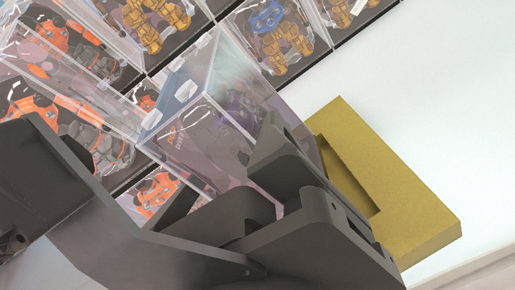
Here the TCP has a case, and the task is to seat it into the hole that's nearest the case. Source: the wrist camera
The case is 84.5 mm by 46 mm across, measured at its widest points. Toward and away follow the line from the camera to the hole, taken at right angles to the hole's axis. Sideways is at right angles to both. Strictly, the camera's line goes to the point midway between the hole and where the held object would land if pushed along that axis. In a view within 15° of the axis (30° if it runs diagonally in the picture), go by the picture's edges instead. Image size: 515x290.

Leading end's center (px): (300, 189)
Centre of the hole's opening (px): (322, 184)
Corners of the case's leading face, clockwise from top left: (272, 165), (317, 138), (341, 224), (279, 252)
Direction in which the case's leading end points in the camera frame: [0.63, 0.60, 0.49]
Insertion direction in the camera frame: [0.51, 0.48, 0.72]
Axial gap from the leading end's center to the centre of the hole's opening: 22 mm
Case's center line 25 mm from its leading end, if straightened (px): (285, 175)
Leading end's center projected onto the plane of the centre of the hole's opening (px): (312, 199)
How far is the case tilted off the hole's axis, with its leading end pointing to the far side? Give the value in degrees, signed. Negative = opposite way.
-16
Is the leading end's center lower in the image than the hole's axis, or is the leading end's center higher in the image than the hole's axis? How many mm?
14 mm lower
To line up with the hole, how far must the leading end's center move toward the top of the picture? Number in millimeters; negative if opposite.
14
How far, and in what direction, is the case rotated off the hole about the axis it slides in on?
13 degrees clockwise
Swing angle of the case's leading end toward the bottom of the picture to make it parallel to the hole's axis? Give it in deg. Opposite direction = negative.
0
